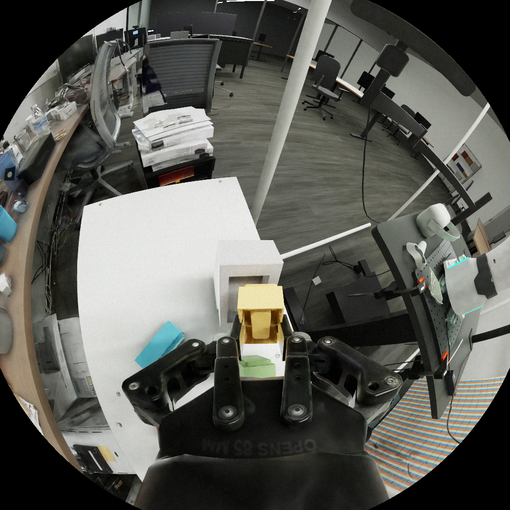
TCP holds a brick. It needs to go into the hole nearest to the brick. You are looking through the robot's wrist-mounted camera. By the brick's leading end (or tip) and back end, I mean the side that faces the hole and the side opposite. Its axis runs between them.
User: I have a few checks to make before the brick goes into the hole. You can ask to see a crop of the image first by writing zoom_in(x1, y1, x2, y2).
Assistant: zoom_in(200, 240, 320, 360)
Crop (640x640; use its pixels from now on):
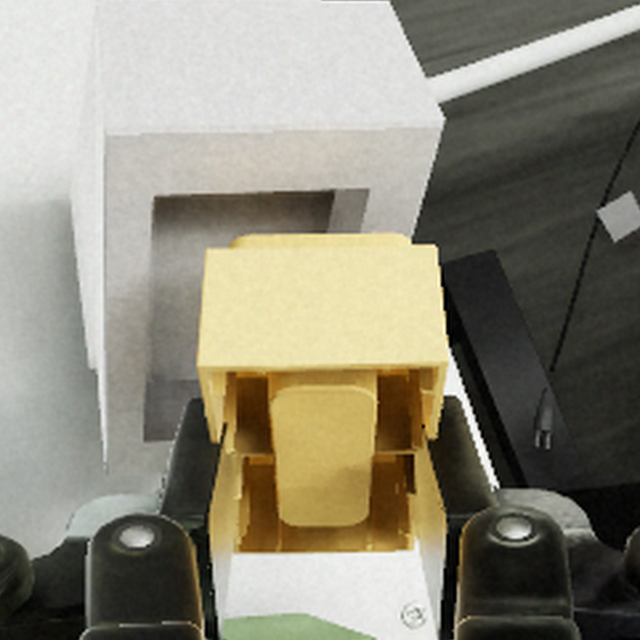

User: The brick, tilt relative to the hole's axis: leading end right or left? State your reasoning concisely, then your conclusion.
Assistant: Leading end at (321, 346)
20 mm back along its center line: (323, 454)
If it were straight, that would be at (348, 448)
The difference has a component of 25.8 px left
At about 6.62 px/mm, that's 25.8 / 6.62 = 3.9 mm
Its back end leans asin(3.9 / 20) = 11° that way, so its leading end points right
Final answer: Right

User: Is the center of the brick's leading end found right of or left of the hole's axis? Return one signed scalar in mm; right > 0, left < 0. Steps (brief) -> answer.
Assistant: Leading end at (321, 346), hole at (243, 332)
Gap along the axis ≈ 6.2 mm
Pushed straight in, it lands at (313, 318)
Its miss has a component of 71.5 px right
Scale that way ≈ 6.0 px/mm
Offset = 71.5 / 6.0 = 11.9 mm
Final answer: 11.9

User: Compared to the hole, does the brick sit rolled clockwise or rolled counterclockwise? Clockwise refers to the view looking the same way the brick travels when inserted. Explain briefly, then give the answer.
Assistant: Across its leading end, its midline runs from (239, 347) to (402, 344)
Matched to the hole, that would run from (240, 340) to (400, 351)
So it's rolled about 9° counterclockwise
Final answer: Counterclockwise

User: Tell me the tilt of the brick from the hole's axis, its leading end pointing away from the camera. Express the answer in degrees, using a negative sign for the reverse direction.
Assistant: -2
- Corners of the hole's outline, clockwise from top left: (153, 195), (370, 187), (311, 430), (143, 442)
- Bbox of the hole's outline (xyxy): [143, 187, 370, 442]
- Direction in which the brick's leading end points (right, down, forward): [0.00, -0.66, 0.75]
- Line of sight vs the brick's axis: 57°
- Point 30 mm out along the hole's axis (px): (275, 485)
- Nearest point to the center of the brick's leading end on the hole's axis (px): (249, 361)
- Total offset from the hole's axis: 11.9 mm
